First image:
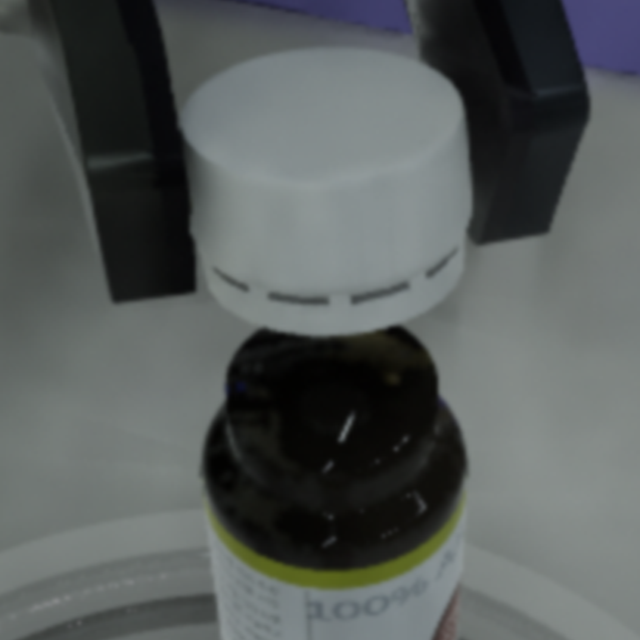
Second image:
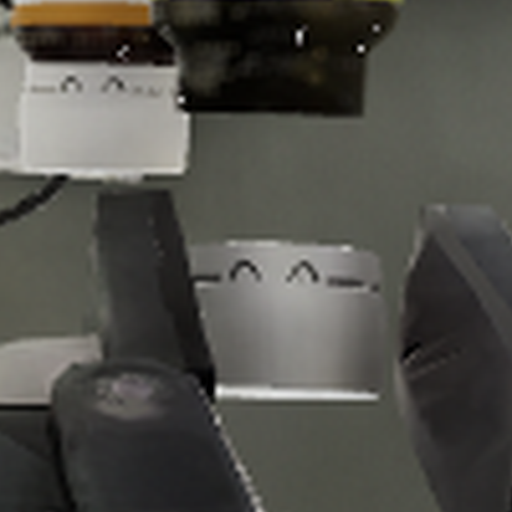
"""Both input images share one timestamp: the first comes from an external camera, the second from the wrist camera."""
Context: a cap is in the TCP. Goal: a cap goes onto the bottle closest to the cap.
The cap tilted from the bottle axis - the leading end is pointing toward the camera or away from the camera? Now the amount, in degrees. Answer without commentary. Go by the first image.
toward, 10.0°

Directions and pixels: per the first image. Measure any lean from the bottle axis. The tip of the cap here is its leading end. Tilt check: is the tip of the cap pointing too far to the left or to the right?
right

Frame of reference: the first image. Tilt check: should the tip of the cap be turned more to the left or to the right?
left
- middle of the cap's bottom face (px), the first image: [335, 262]
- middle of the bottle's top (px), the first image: [332, 382]
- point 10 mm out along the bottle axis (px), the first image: [329, 297]
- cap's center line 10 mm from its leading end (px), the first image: [325, 150]
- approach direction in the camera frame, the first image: [-0.07, 0.63, 0.78]
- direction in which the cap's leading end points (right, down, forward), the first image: [0.00, 0.75, 0.66]
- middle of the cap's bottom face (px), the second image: [271, 254]
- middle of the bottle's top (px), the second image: [269, 114]
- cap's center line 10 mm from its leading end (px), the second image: [269, 357]
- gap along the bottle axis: 13.6 mm
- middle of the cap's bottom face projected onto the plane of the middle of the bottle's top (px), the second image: [276, 114]
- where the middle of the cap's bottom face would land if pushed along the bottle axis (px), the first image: [338, 379]
